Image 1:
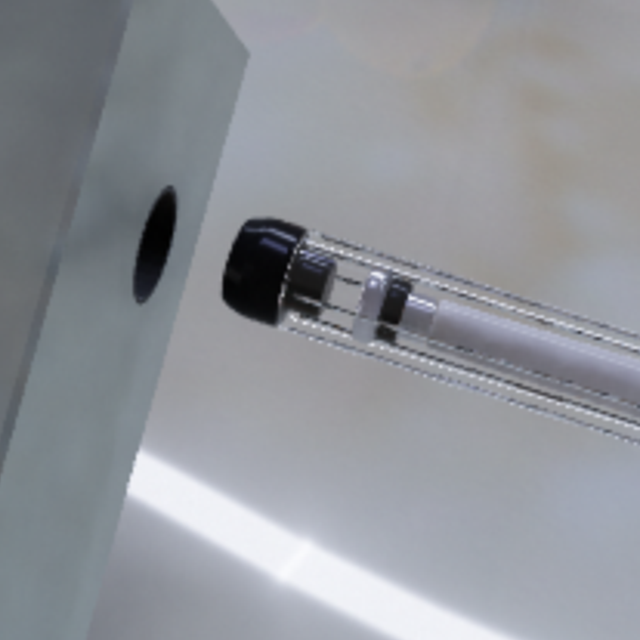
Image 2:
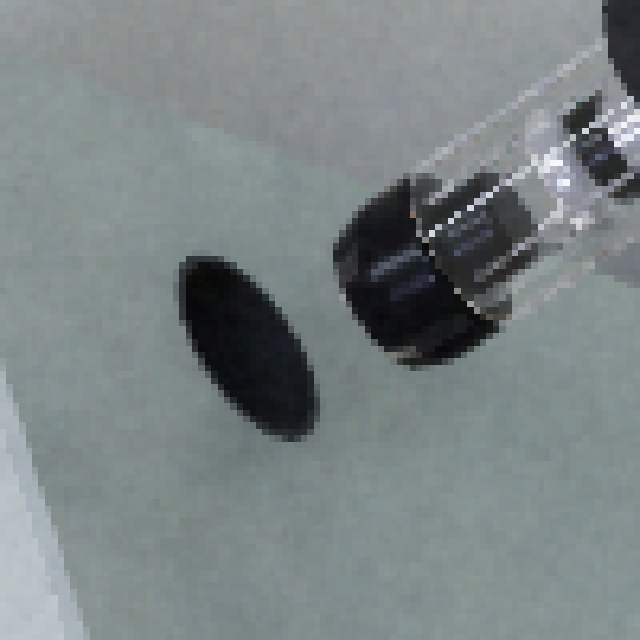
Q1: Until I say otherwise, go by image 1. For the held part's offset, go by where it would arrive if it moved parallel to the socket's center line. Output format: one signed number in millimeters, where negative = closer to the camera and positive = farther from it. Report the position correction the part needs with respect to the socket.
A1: 2
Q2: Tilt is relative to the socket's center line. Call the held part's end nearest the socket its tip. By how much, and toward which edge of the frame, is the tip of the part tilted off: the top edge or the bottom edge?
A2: 2° toward the top edge
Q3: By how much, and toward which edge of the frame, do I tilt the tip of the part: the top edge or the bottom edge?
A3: 2° toward the bottom edge
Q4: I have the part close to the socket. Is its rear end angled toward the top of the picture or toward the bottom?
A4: Bottom
